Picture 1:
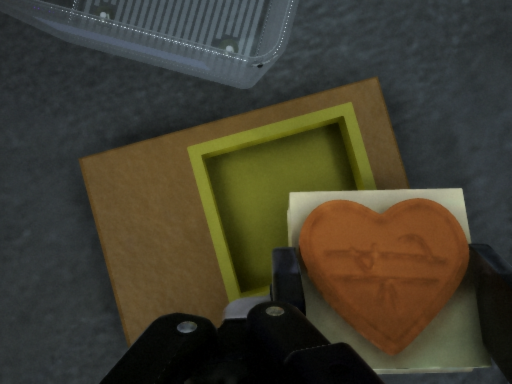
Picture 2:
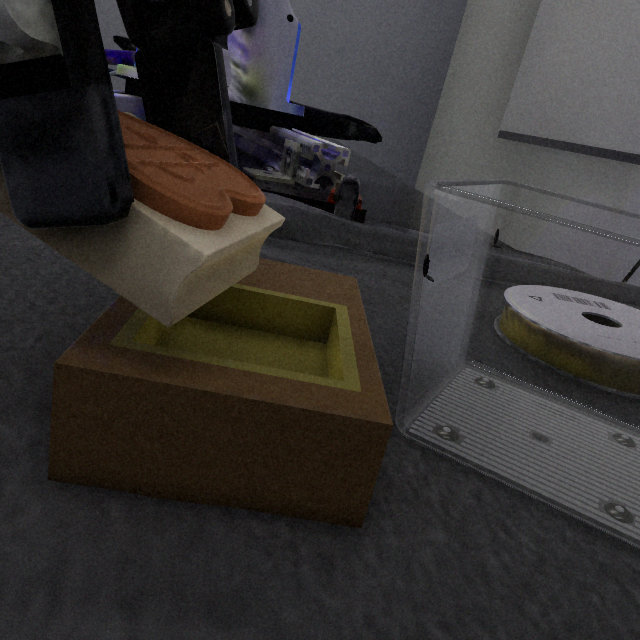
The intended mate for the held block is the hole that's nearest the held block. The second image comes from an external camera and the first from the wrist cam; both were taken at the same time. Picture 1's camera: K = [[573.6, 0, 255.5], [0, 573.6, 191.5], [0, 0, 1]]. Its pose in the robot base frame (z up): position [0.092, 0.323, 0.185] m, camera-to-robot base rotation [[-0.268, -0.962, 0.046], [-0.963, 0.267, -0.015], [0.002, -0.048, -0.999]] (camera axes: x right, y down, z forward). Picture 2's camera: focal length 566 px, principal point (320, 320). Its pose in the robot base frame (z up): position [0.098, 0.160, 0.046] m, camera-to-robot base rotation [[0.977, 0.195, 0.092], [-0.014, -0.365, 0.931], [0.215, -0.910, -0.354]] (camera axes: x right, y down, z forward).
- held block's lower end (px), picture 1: (373, 287)
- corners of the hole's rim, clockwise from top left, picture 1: (200, 154), (343, 115), (384, 257), (240, 298)
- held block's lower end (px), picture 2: (131, 234)

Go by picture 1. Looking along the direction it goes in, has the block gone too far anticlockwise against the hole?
No
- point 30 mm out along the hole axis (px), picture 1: (298, 203)
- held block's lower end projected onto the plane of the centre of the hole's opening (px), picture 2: (122, 320)
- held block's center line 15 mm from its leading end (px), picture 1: (383, 276)
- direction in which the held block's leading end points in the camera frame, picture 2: [-0.52, 0.77, 0.38]
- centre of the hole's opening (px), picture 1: (292, 206)

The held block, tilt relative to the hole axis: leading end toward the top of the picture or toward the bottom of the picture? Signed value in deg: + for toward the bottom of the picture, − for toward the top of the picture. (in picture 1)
19

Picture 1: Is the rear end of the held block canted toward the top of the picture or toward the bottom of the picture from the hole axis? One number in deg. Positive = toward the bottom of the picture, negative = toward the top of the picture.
-19
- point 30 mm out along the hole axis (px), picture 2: (269, 218)
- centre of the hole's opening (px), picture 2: (250, 321)

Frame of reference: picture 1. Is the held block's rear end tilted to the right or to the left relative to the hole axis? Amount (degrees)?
1° left

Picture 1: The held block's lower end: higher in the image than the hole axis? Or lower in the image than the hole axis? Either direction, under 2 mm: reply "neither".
lower

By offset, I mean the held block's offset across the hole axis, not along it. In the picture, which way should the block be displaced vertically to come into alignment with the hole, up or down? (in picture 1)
Up

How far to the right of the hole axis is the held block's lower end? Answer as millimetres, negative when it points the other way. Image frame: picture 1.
23

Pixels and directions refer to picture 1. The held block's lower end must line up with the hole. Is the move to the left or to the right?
left
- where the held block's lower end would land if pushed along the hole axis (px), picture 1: (360, 280)
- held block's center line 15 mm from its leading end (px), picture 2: (157, 180)

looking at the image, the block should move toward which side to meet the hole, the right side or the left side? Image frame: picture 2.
the right side

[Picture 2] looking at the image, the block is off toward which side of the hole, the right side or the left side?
the left side
